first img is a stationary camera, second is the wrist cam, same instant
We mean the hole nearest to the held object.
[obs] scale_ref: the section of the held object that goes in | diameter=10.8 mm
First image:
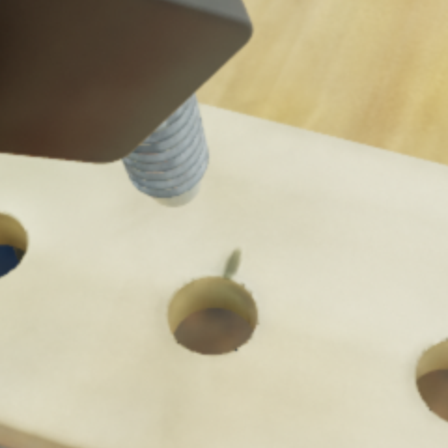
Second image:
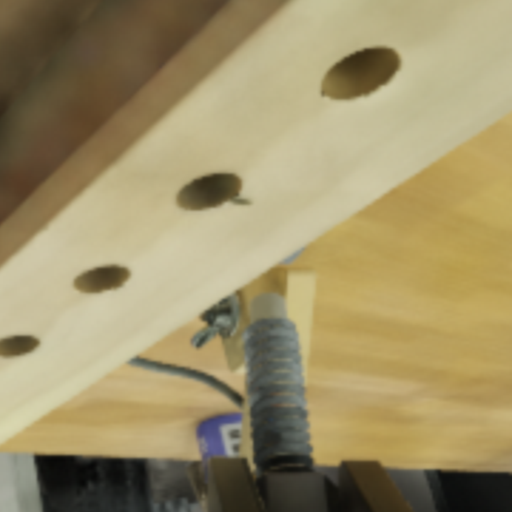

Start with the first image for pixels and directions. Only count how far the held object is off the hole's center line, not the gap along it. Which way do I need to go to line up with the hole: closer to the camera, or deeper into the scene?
Closer to the camera.
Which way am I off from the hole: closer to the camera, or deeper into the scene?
Deeper into the scene.
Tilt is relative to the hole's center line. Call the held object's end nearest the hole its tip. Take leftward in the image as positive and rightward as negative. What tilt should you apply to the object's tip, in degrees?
6°
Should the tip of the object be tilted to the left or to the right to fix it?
The tip should be tilted to the left.
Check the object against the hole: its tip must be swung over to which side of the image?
Left
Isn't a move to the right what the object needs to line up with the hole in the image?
Yes
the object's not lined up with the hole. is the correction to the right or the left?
to the right
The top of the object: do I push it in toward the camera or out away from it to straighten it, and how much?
Out away from the camera, 12 degrees
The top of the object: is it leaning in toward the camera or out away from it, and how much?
In toward the camera, 12 degrees
